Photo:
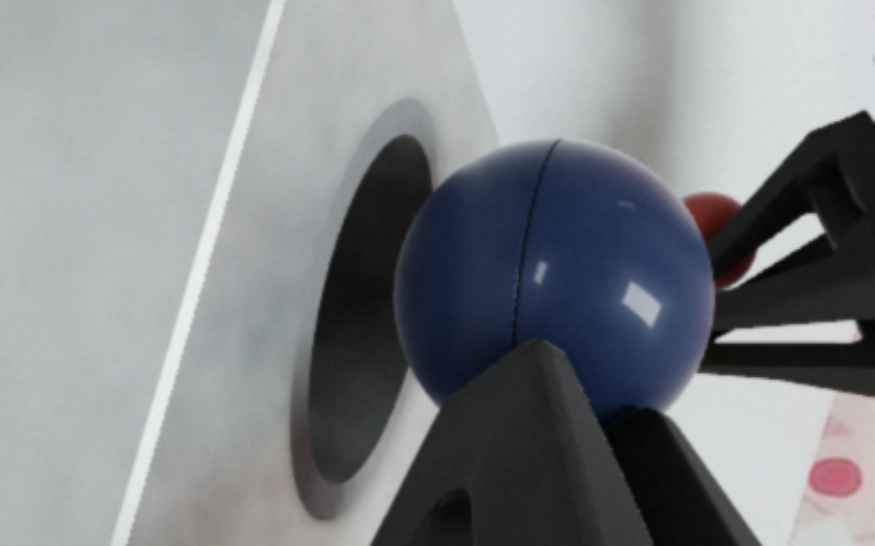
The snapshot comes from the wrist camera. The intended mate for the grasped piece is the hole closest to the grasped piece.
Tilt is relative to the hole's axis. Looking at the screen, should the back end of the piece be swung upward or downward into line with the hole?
downward
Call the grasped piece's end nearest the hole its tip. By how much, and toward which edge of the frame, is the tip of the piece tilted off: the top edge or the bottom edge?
5° toward the bottom edge
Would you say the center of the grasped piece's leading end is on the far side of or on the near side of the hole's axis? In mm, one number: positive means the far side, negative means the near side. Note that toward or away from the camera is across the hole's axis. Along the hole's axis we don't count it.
-0.3
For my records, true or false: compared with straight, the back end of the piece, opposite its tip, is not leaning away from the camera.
True
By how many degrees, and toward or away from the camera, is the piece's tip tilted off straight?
5 degrees, away from the camera.
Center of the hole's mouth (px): (380, 309)
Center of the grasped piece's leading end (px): (404, 280)
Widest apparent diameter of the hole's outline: 357 px
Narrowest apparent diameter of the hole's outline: 102 px
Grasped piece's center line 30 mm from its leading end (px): (667, 309)
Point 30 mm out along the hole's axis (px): (638, 363)
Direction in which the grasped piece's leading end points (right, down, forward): [-0.96, -0.10, 0.26]
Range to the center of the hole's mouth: 10.6 cm
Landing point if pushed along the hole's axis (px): (386, 276)
